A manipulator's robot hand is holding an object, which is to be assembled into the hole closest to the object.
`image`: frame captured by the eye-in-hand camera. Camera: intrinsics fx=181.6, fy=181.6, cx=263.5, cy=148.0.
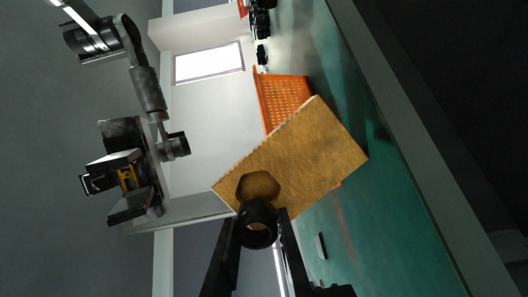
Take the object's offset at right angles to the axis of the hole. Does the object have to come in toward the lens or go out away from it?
in
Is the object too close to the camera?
No.
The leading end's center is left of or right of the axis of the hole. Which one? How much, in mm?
left, 0.4 mm
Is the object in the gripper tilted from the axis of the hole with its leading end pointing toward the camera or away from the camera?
toward
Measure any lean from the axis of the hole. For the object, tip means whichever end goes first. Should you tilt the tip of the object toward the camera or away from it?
away
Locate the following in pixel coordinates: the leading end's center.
[257, 215]
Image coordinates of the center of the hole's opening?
[258, 191]
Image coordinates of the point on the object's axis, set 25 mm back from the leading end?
[256, 233]
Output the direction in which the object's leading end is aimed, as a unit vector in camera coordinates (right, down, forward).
[-0.02, -0.27, 0.96]
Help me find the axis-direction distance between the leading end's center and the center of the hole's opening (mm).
9.1 mm
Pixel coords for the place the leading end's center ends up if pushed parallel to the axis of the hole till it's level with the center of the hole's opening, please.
[257, 210]
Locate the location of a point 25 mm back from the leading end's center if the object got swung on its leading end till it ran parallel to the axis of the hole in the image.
[256, 231]
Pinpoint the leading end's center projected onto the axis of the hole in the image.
[257, 195]
